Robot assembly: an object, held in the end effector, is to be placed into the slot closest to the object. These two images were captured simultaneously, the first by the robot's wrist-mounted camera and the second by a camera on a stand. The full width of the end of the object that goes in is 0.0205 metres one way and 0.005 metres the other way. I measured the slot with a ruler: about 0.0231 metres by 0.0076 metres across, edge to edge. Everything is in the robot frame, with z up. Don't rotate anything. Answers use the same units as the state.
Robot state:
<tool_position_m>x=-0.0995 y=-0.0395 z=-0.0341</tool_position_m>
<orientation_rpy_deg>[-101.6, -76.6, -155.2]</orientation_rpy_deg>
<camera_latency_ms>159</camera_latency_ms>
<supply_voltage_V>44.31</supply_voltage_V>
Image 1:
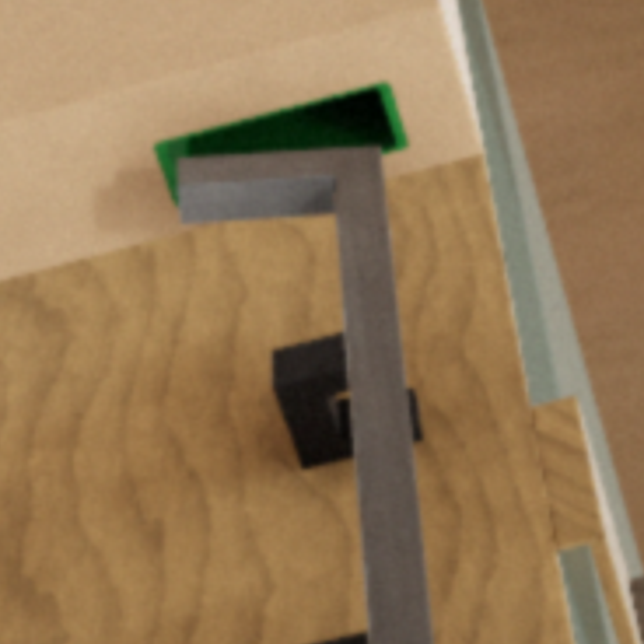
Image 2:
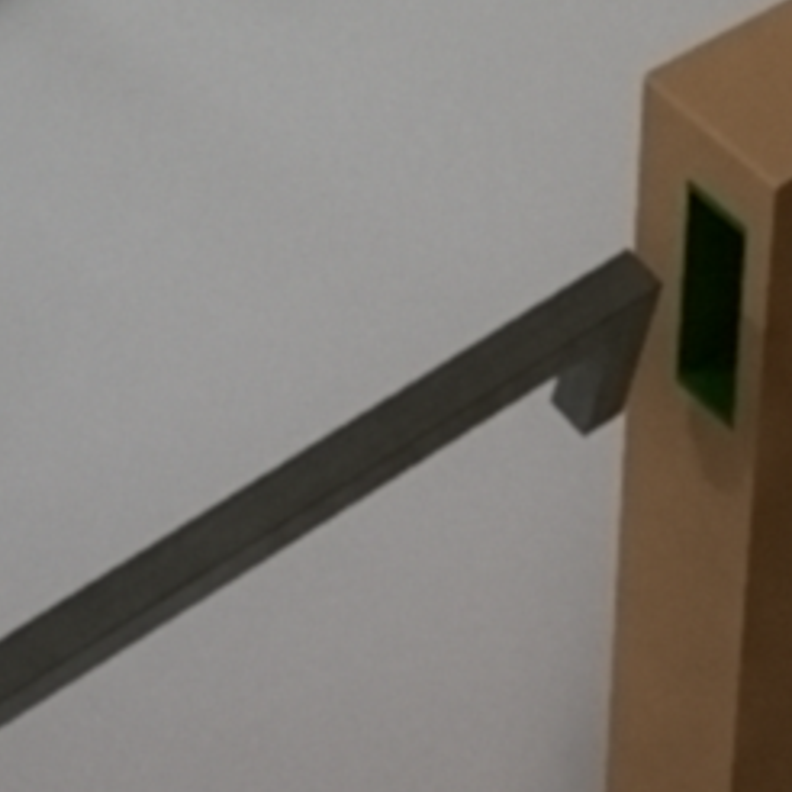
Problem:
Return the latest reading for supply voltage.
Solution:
44.31 V

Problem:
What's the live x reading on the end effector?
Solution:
-0.0995 m
